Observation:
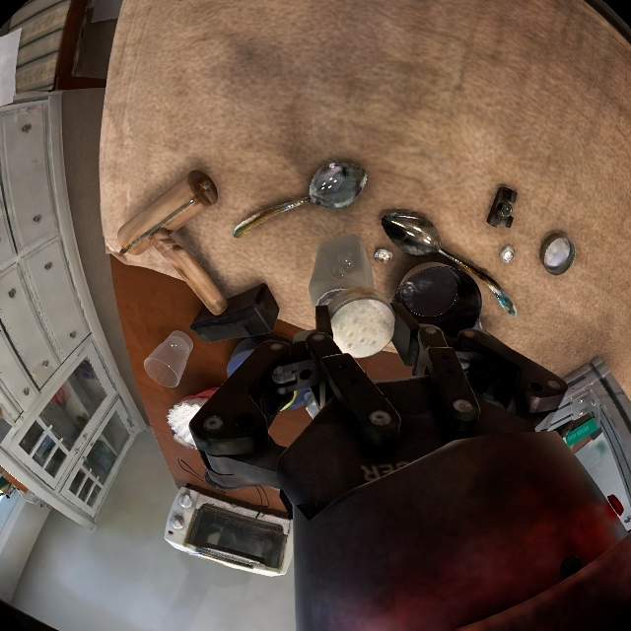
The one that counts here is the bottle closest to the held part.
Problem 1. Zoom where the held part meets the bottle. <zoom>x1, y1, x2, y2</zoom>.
<zoom>290, 230, 450, 390</zoom>
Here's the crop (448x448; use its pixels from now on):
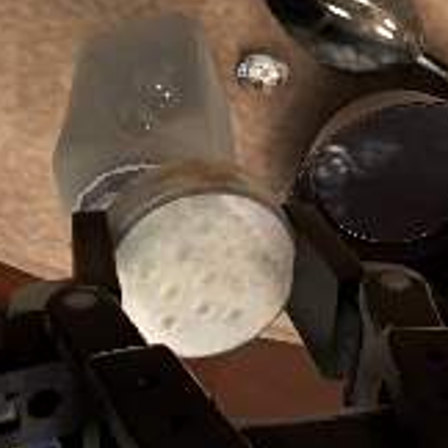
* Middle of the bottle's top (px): [143, 250]
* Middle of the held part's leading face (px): [189, 240]
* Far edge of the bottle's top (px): [142, 307]
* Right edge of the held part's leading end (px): [281, 236]
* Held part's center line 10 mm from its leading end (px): [198, 264]
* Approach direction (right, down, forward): [0.12, -0.57, 0.82]
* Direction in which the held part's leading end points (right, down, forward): [-0.06, -0.50, 0.86]
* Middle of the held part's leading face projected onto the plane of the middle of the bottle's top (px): [189, 204]
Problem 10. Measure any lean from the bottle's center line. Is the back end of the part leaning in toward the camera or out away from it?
toward
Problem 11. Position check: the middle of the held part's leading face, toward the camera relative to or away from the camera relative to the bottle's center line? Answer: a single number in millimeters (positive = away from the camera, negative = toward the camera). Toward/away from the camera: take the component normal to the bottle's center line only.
-13.6
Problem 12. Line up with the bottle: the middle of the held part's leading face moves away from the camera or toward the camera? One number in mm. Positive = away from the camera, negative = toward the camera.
13.6
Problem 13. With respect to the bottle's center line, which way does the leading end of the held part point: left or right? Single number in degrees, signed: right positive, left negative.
-10
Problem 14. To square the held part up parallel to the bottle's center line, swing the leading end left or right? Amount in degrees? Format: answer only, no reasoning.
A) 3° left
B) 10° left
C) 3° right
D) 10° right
D
